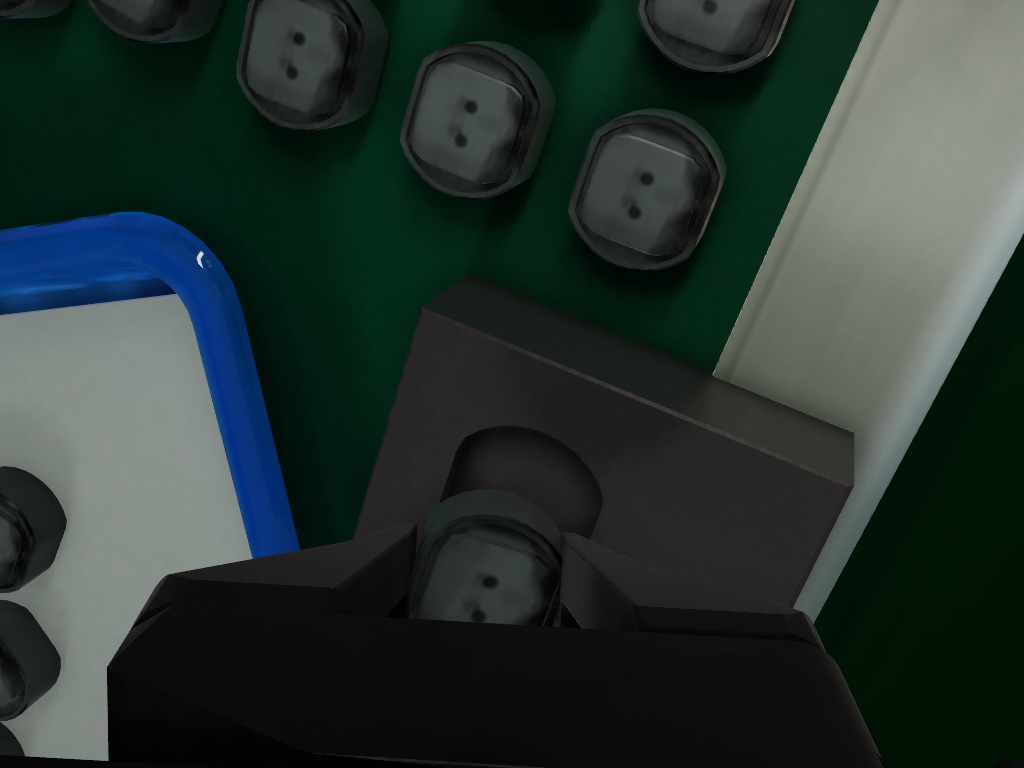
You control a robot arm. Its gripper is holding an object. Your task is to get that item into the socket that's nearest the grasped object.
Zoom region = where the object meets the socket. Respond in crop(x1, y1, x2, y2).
crop(340, 390, 680, 730)
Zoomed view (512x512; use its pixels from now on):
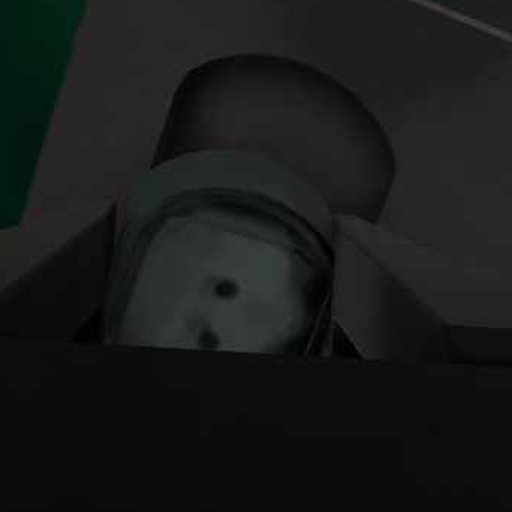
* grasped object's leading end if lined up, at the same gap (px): (223, 246)
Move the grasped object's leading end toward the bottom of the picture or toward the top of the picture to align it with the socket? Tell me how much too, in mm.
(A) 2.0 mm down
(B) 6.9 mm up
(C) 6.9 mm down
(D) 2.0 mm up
D
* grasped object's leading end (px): (221, 261)
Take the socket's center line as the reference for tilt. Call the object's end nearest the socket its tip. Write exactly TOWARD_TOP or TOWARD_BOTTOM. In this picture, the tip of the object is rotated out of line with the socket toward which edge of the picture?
TOWARD_BOTTOM
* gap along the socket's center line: 18.8 mm
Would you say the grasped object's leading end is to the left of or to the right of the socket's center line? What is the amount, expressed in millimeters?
left, 0.2 mm
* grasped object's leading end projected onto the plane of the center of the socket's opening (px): (265, 192)
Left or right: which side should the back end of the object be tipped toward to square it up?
Left
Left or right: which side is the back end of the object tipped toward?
Right
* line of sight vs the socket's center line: 29°
